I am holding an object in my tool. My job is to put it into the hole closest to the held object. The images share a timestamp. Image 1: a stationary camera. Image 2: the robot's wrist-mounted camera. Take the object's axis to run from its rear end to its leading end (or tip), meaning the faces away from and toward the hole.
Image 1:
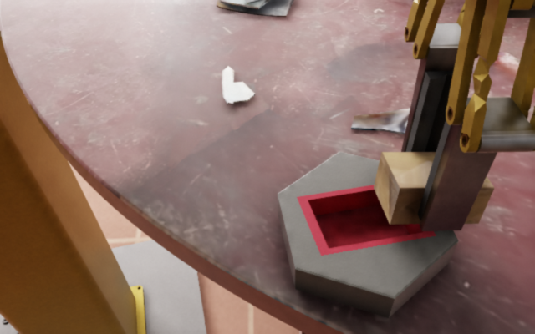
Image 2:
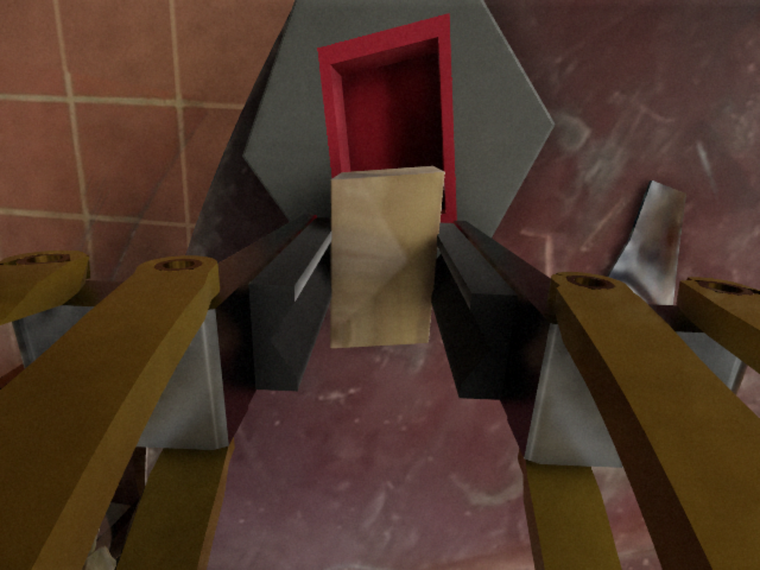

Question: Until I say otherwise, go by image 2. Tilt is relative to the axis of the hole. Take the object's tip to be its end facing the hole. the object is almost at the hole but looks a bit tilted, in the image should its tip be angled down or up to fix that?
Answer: its tip should be angled down.

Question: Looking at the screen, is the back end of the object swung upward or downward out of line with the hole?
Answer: downward

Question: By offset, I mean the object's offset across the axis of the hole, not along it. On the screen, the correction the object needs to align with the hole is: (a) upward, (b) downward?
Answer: (a) upward

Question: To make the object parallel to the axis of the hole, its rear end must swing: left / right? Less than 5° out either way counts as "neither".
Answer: left

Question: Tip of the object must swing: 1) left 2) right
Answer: 2

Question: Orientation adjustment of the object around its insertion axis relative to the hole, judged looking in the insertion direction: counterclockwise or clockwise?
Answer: counterclockwise

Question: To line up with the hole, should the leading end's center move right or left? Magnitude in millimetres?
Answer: 1.3 mm right

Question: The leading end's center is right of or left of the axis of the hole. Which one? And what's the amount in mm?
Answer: 1.3 mm left
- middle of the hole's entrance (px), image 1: x=363, y=215
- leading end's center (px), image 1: x=424, y=205
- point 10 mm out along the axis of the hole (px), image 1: x=365, y=205
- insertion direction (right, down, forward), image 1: [0.04, 0.67, 0.74]
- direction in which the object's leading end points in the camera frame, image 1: [-0.03, 0.75, 0.66]
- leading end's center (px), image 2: x=383, y=243
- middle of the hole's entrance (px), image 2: x=389, y=141
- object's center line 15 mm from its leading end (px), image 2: x=383, y=254
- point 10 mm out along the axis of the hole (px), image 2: x=386, y=138
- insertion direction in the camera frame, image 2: [0.13, -0.26, 0.96]
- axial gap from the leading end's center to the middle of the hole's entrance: 6.5 mm
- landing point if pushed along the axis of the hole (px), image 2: x=385, y=240
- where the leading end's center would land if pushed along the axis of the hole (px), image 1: x=421, y=212

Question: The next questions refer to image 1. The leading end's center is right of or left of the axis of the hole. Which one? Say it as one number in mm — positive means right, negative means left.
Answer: 31.7
